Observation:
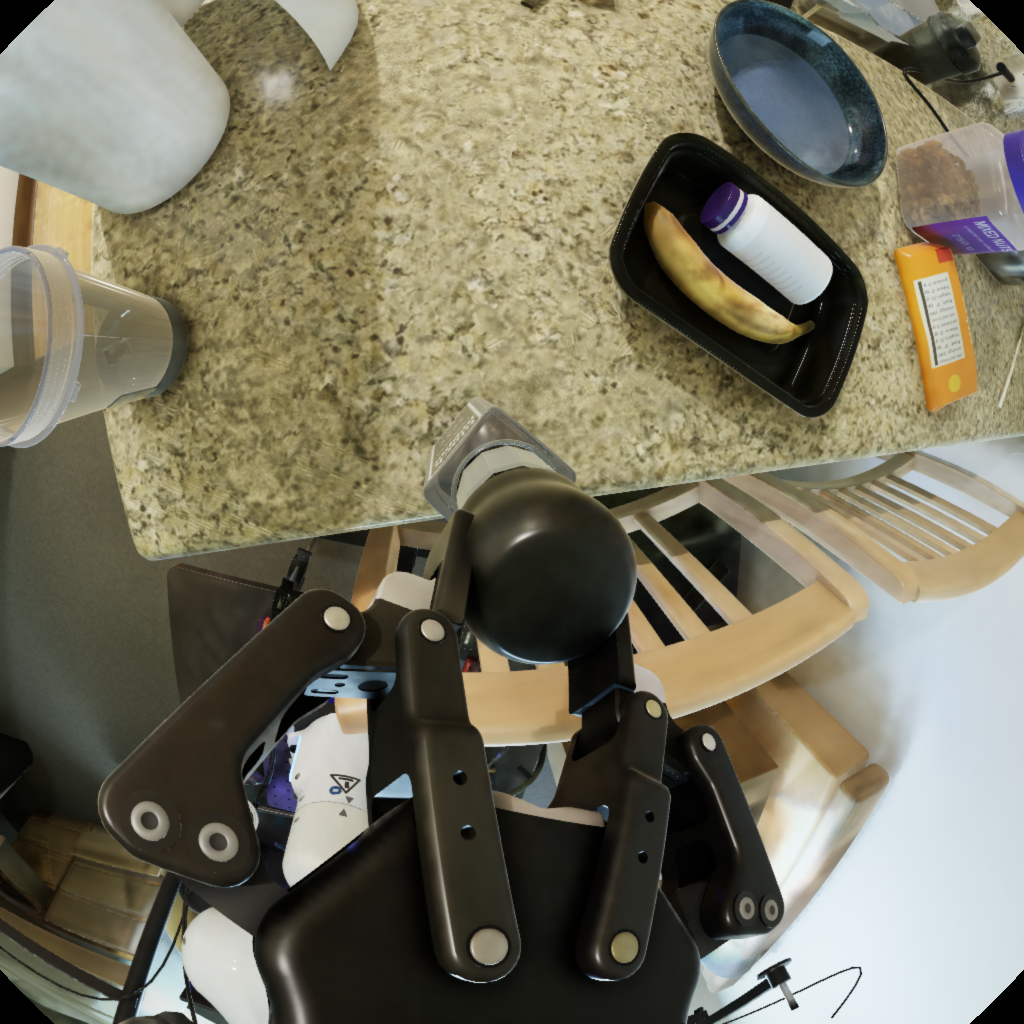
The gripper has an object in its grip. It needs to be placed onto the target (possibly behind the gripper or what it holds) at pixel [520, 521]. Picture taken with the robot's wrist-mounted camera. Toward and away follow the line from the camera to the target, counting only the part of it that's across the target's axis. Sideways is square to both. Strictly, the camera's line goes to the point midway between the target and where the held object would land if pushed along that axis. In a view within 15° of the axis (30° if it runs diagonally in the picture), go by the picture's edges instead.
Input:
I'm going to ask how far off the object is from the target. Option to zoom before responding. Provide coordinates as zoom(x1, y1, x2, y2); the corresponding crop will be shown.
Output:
zoom(410, 460, 660, 710)
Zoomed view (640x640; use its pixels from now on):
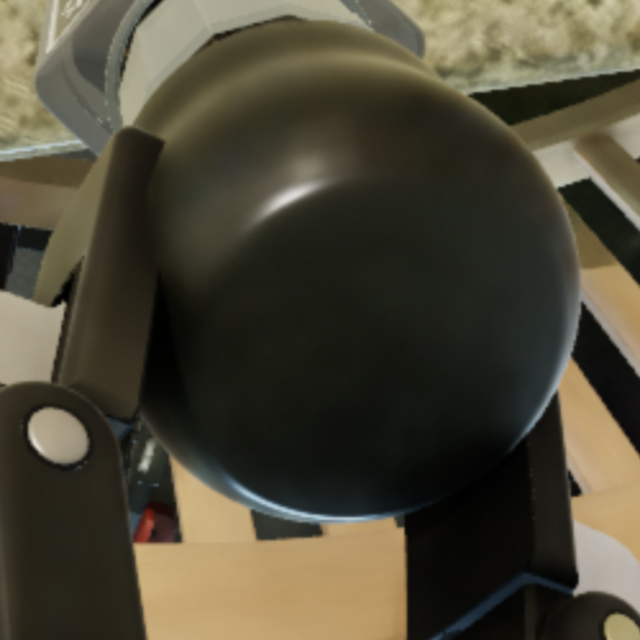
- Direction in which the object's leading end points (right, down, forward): [-0.15, -0.32, 0.93]

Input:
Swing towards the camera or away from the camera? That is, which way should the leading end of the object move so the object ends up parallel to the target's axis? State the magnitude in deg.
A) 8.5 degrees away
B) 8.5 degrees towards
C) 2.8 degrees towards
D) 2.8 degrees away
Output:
D

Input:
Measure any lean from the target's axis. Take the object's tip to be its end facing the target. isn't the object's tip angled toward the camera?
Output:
yes
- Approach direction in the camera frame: [-0.14, -0.28, 0.95]
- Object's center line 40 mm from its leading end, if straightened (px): (371, 340)
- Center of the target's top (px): (284, 157)
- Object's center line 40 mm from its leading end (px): (375, 358)

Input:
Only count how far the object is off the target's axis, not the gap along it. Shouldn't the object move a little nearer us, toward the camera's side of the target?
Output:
Yes

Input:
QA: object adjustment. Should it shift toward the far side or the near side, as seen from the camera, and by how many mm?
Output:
Near side, 2.8 mm
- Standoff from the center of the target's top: 8.6 mm
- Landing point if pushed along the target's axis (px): (287, 178)
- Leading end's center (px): (299, 200)
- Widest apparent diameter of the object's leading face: 369 px
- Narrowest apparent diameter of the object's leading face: 335 px
